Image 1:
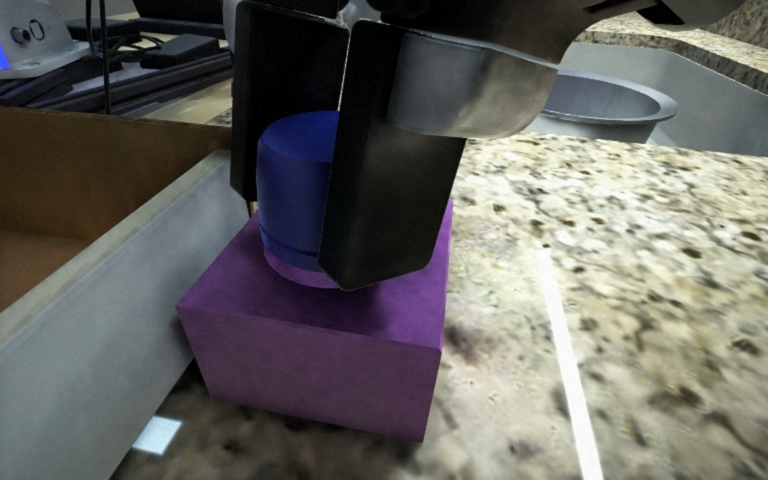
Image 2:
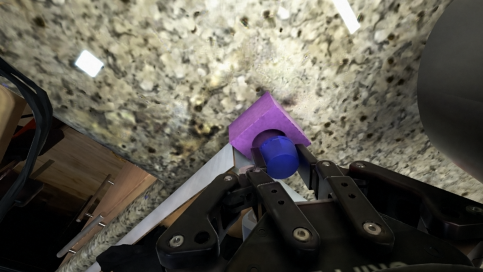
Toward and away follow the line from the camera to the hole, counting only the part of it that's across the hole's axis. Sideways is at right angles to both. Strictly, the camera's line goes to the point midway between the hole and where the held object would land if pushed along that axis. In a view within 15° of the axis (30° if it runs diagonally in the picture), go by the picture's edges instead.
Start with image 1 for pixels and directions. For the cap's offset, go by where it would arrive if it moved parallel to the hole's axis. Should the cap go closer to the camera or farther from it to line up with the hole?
Farther
